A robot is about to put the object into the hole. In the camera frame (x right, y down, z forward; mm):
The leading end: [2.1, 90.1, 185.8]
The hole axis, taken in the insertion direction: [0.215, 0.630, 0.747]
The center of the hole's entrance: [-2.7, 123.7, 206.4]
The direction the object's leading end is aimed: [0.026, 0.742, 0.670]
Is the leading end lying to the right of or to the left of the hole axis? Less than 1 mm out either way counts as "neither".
right

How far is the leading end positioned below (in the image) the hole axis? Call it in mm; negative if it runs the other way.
-12

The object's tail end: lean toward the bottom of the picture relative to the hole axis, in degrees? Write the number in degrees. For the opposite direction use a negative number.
-8

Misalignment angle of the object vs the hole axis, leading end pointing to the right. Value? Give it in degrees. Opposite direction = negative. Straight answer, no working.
-11
